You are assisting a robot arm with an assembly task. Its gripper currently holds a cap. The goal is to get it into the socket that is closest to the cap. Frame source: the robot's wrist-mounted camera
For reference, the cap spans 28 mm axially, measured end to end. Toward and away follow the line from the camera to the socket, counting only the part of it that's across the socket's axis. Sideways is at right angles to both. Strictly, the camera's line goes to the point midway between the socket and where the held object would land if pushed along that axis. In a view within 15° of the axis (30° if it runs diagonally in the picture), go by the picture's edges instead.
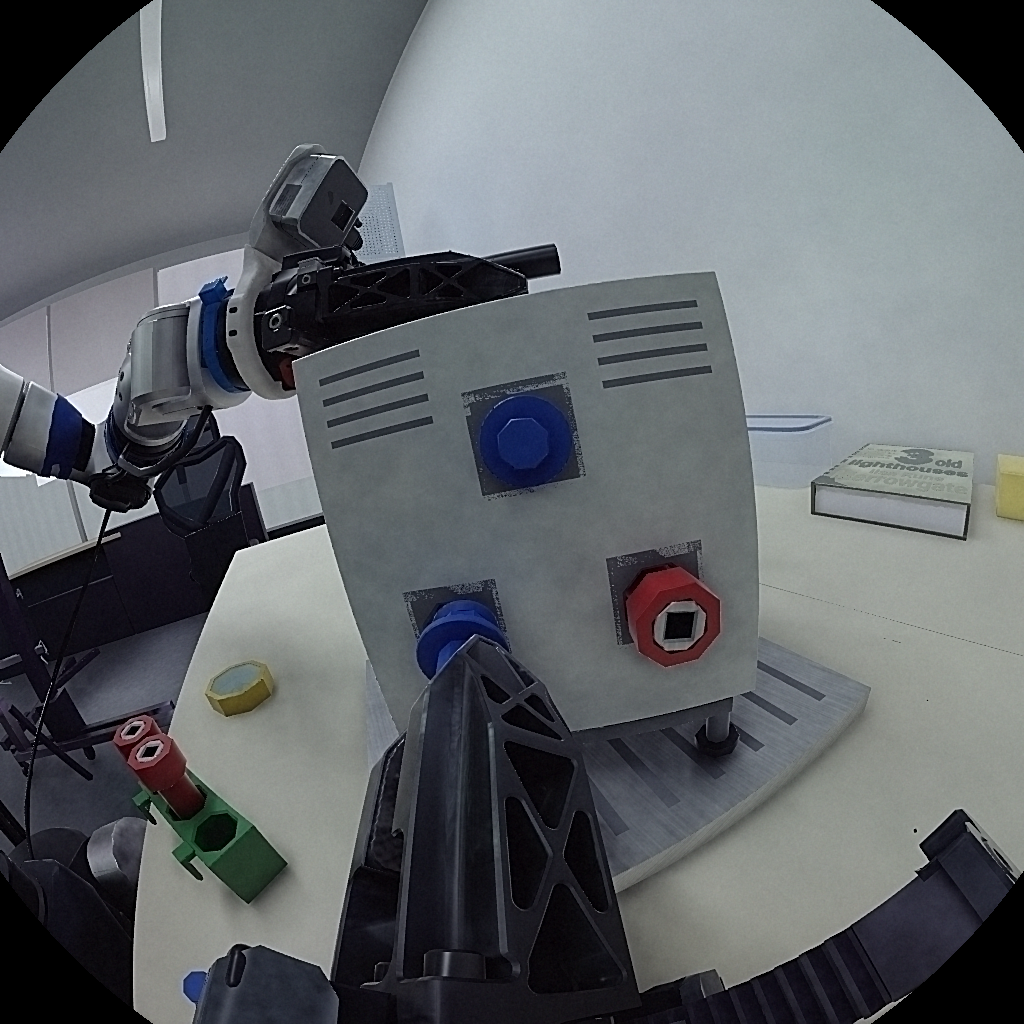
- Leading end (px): (465, 624)
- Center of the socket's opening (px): (460, 633)
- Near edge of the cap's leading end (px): (475, 599)
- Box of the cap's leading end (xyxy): [434, 597, 496, 649]
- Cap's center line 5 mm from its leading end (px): (464, 634)
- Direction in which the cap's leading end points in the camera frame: [-0.05, -0.31, 0.95]
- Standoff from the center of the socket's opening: 4 mm
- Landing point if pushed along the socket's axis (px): (467, 619)
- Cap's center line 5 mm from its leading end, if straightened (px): (462, 633)
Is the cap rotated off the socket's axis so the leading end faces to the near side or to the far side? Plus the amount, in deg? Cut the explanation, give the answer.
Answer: 4° to the near side
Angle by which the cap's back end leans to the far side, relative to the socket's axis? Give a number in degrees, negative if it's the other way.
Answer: 4
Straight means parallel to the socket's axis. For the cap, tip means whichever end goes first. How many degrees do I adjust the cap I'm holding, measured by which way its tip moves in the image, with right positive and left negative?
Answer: 8°
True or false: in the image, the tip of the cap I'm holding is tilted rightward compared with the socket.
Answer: False
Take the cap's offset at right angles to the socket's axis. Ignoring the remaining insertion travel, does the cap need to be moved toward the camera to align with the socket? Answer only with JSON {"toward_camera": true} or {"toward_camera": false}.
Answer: {"toward_camera": false}
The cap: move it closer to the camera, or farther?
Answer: Farther
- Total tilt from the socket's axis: 9°
